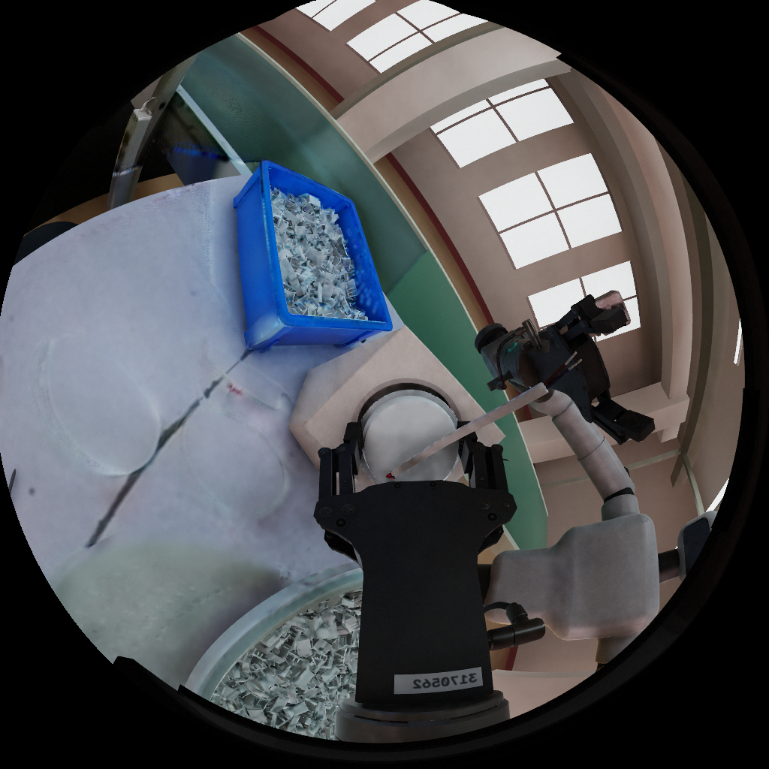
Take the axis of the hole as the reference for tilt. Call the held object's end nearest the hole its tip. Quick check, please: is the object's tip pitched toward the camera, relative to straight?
No
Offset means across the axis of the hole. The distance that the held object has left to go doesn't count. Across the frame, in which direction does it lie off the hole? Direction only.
right
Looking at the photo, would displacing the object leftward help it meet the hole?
Yes
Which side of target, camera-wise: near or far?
Far.
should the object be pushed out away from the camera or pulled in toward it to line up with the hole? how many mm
pulled in toward the camera, 3.2 mm
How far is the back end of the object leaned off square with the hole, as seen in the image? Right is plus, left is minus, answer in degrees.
3.5°
